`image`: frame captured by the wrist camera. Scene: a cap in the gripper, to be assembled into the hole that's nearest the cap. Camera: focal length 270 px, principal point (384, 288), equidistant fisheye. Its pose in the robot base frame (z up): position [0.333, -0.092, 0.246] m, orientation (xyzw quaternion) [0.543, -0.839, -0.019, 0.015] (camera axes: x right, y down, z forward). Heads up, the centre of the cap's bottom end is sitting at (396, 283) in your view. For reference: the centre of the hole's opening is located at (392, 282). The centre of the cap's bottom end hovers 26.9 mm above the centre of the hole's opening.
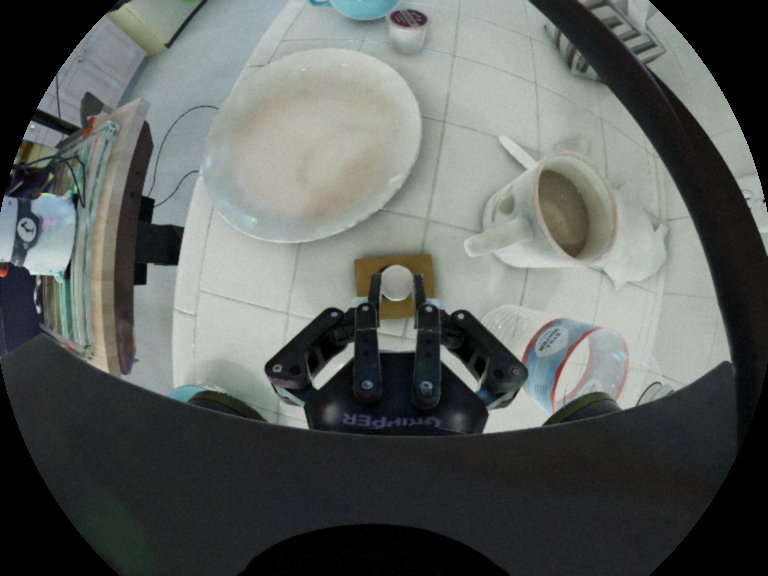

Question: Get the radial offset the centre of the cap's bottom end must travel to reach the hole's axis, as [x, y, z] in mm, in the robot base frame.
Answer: [1.4, 1.8, 0.0]
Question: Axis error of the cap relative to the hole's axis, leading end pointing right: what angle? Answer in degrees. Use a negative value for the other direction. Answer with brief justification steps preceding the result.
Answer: Leading end at (396, 283)
10 mm back along its center line: (396, 282)
If it were straight, that would be at (397, 284)
The difference has a component of 0.3 px left
At about 1.37 px/mm, that's 0.3 / 1.37 = 0.2 mm
Its rear end leans asin(0.2 / 10) = 1° that way, so its leading end points right
=> 1
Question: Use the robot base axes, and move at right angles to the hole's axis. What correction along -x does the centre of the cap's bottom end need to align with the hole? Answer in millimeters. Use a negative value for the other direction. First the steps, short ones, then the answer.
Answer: Move right ≈ -2.2 mm, along [-0.41, -0.91, 0.00]
Move down in the image ≈ -0.5 mm, along [-0.91, 0.41, 0.00]
x: -2.2 × -0.41 + -0.5 × -0.91 = 1.4 mm
=> -1.4
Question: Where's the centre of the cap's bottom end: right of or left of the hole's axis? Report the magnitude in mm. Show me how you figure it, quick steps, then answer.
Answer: Leading end at (396, 283), hole at (392, 282)
Gap along the axis ≈ 26.9 mm
Pushed straight in, it lands at (394, 282)
Its miss has a component of 2.6 px right
Scale that way ≈ 1.16 px/mm
Offset = 2.6 / 1.16 = 2.2 mm
=> 2.2 mm right
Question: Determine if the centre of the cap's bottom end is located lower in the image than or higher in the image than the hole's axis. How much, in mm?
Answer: 0.5 mm lower
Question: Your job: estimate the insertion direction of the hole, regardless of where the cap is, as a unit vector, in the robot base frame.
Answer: [0.00, 0.00, -1.00]
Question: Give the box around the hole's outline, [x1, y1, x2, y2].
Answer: [374, 264, 409, 299]
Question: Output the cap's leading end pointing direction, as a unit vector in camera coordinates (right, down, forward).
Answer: [0.02, 0.08, 1.00]
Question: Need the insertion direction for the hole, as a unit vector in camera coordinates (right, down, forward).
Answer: [0.00, -0.05, 1.00]
